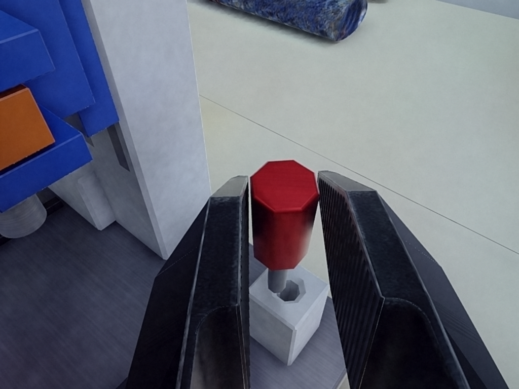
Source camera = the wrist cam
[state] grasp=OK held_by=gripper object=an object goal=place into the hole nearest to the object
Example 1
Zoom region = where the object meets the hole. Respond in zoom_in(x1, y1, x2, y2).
zoom_in(180, 200, 340, 360)
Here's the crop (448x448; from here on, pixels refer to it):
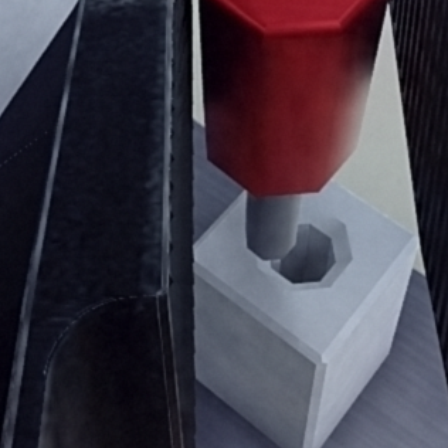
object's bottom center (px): (269, 251)
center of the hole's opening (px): (302, 245)
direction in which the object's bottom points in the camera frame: [0.01, 0.58, 0.81]
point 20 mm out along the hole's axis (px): (311, 162)
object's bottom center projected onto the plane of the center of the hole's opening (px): (266, 281)
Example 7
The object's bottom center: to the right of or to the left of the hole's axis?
left
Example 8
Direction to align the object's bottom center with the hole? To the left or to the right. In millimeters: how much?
4 mm right
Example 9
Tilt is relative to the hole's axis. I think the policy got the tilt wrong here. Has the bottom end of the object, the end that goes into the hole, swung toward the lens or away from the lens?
away
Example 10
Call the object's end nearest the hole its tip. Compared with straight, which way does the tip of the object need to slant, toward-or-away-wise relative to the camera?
Toward the camera
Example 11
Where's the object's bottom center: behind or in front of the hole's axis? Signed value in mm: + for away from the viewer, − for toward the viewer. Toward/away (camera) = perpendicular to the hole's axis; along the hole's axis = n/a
-6
